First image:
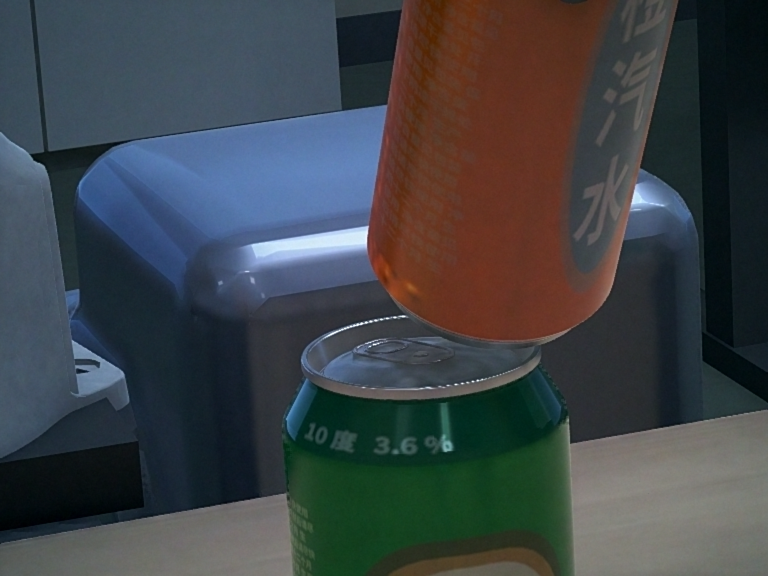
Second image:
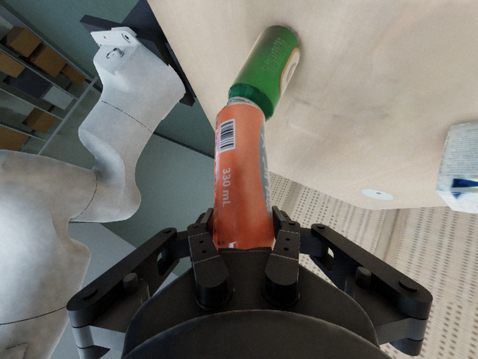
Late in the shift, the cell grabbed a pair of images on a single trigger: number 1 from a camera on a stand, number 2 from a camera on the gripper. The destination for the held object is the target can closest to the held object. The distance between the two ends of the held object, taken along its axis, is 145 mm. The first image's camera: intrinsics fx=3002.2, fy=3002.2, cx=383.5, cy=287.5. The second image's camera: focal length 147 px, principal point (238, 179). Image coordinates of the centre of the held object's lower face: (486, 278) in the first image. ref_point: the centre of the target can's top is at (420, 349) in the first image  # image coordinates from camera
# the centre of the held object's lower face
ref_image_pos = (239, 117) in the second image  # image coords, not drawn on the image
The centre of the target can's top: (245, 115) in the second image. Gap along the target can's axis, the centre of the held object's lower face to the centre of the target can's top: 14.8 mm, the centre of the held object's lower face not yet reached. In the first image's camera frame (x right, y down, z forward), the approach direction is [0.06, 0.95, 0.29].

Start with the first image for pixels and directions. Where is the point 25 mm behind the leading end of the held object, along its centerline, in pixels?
(502, 195)
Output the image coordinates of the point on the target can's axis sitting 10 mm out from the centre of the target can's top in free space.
(418, 307)
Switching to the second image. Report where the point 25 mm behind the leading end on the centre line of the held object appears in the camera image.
(240, 135)
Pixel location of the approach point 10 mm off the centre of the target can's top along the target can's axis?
(241, 121)
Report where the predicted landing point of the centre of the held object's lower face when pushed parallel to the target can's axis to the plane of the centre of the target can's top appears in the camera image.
(245, 106)
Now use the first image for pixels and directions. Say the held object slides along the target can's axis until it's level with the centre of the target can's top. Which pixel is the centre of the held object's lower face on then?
(489, 340)
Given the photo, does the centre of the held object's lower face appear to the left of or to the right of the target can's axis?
Right
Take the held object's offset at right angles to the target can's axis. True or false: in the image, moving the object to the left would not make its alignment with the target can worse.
True
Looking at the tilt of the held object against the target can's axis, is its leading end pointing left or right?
Left
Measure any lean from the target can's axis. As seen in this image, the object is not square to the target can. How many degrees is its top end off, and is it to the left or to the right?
10 degrees, to the right
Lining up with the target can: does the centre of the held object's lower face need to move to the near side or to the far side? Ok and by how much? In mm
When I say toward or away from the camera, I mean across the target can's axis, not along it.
3.9 mm to the near side
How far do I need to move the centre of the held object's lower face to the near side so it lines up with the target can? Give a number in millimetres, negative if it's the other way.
+3.9
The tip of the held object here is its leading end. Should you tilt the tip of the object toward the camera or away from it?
toward
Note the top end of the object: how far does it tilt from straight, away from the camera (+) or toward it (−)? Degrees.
-25°
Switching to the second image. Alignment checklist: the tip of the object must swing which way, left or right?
right
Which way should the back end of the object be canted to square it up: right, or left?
It should be canted left.
